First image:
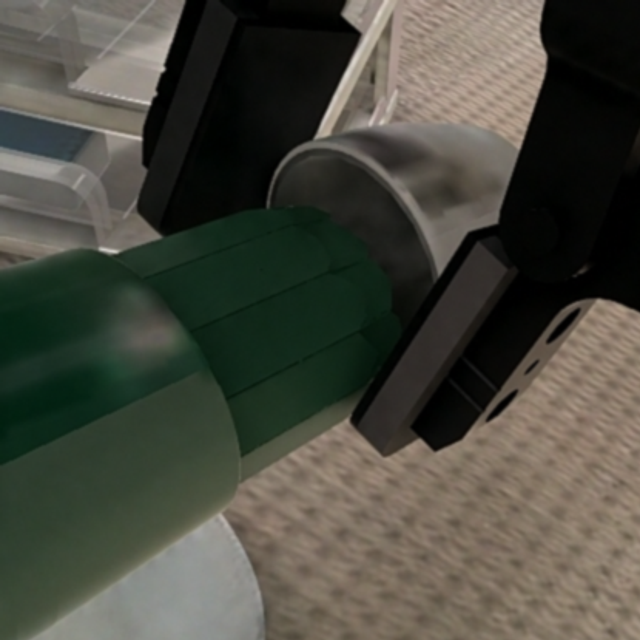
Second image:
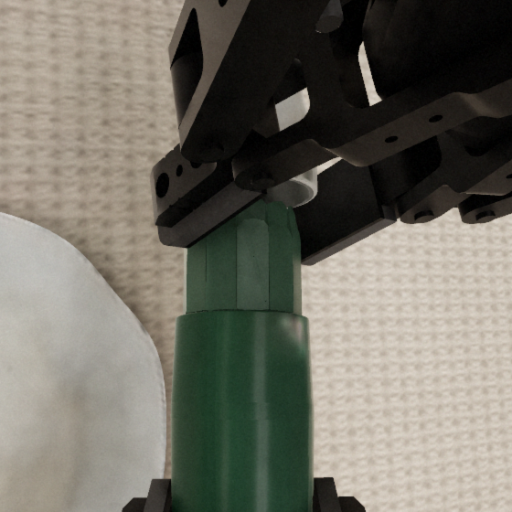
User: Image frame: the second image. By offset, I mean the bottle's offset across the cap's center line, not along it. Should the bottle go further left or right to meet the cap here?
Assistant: right
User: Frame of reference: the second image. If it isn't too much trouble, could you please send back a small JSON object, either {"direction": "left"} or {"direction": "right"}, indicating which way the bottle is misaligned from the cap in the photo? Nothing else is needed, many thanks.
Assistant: {"direction": "left"}
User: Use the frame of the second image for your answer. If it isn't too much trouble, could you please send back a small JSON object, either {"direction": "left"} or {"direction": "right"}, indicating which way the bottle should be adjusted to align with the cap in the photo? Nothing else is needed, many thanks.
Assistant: {"direction": "right"}
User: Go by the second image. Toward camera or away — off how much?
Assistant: 4.0 mm away from the camera.
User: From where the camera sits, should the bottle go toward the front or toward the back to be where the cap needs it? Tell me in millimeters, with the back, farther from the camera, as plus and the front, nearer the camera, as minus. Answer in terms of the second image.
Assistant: -4.0 mm
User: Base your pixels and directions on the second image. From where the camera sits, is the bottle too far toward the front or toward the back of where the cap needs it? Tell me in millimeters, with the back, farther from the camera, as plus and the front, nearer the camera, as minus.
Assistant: +4.0 mm
